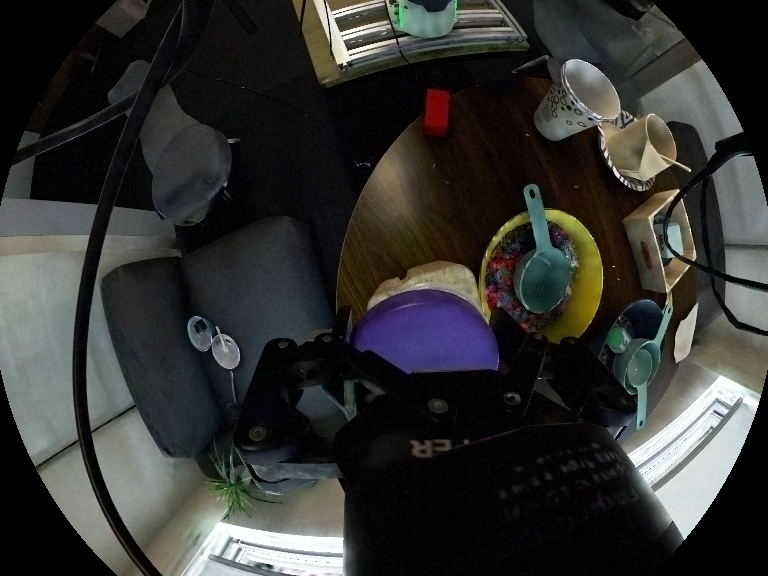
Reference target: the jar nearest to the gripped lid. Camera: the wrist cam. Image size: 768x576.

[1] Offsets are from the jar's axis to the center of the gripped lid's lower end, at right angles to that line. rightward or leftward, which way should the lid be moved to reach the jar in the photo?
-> rightward

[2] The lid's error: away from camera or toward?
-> Toward the camera.

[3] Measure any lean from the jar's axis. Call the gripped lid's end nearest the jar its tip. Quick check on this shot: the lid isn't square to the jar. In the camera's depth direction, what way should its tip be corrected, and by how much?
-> Away from the camera, 14.4°

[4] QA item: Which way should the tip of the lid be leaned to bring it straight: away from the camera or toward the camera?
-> The tip should be leaned 14.4° away from the camera.
